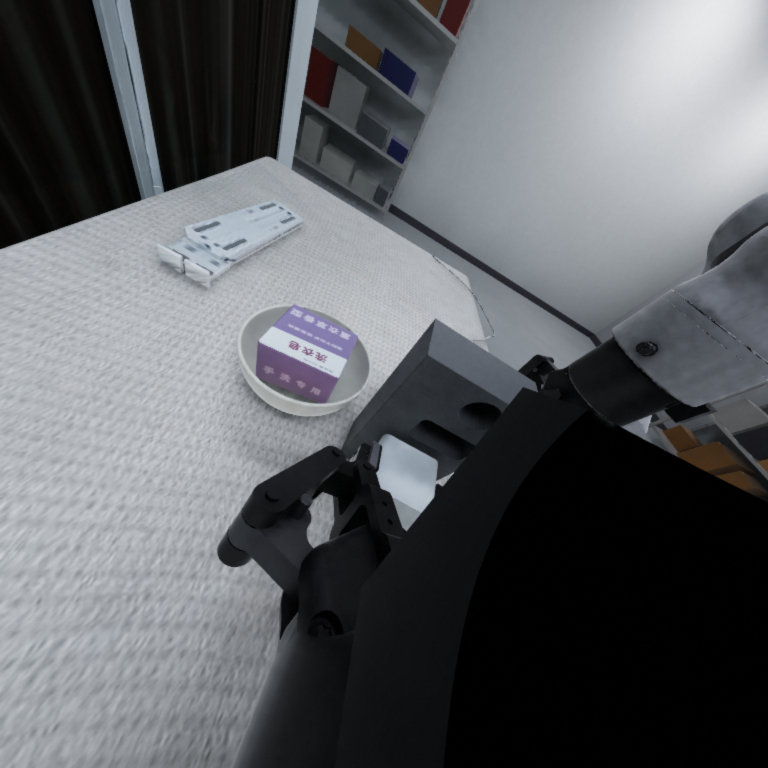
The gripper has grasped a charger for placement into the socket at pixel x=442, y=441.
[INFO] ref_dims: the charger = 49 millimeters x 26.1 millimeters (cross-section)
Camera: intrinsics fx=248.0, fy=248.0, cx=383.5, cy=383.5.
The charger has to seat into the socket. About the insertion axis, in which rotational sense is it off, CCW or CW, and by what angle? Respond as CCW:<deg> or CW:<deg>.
CCW:7.4
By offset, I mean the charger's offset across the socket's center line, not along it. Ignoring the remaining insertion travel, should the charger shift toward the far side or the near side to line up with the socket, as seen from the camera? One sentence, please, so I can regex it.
It should shift toward the near side.
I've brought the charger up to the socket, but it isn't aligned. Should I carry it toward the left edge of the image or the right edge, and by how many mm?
The right edge, 26.2 mm
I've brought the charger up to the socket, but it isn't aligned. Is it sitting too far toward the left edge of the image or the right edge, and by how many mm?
The left edge, 26.2 mm
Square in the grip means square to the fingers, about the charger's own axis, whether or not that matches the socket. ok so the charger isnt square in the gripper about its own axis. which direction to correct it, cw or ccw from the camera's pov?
cw
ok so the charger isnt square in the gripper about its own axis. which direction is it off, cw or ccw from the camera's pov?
ccw
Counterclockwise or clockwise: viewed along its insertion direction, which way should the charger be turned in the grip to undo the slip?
It should be turned clockwise in the grip.
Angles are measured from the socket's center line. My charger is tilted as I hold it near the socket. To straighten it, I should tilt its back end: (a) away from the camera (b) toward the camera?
a
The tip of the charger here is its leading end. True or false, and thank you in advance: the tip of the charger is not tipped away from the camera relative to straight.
False
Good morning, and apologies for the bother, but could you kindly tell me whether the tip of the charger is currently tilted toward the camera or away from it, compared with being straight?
Away
